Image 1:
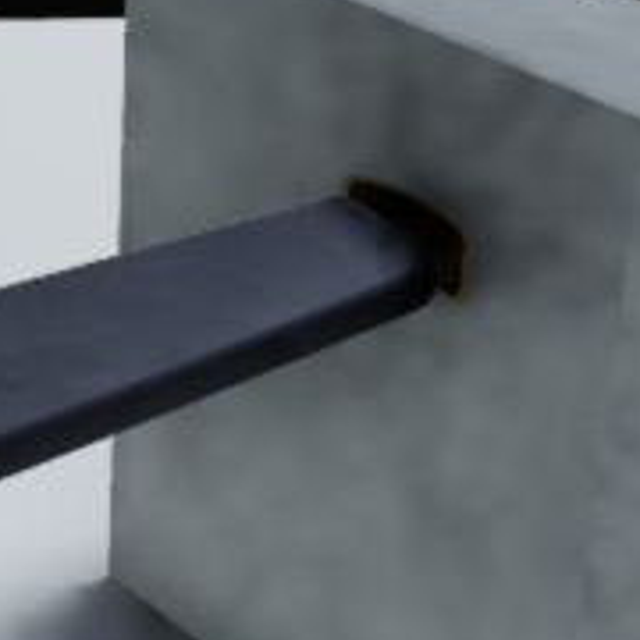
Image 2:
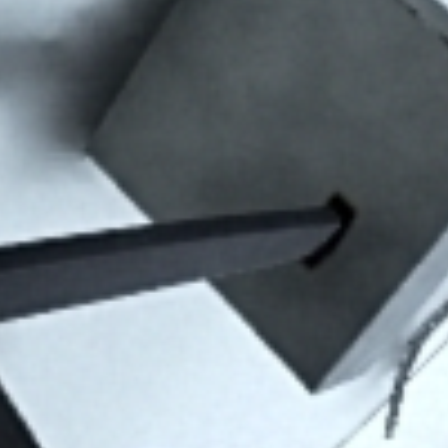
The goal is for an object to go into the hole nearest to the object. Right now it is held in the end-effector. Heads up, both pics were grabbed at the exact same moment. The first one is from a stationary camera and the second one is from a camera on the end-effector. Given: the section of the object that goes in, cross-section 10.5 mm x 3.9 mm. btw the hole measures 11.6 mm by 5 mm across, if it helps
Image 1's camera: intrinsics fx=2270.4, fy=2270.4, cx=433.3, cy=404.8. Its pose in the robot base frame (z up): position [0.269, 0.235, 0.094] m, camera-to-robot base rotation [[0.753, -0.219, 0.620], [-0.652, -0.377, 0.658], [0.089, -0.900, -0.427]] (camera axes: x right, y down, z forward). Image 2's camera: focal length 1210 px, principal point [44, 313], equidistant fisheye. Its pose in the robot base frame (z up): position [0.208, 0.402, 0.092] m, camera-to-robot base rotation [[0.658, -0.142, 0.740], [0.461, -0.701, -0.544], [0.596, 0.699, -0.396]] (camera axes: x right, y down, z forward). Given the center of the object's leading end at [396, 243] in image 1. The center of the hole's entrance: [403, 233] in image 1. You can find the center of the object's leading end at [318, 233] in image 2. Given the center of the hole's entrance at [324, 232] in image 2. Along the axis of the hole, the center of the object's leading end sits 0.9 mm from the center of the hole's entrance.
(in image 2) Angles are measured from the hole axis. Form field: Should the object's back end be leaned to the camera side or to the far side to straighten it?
The back end should be leaned 4° to the camera side.
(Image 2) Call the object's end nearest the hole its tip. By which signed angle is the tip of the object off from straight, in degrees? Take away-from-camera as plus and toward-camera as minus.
-4°
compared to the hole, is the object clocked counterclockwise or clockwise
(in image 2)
clockwise
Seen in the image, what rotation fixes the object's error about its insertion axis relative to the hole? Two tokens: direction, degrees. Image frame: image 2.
anticlockwise 13
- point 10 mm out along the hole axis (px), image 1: [280, 261]
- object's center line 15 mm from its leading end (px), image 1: [214, 303]
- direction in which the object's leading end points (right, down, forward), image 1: [0.72, -0.29, 0.63]
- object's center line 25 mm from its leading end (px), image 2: [211, 251]
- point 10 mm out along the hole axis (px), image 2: [290, 239]
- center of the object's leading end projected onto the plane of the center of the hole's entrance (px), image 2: [321, 232]
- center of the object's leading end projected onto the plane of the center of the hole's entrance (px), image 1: [407, 241]
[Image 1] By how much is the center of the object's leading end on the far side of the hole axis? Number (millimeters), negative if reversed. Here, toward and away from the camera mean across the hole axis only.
-0.2
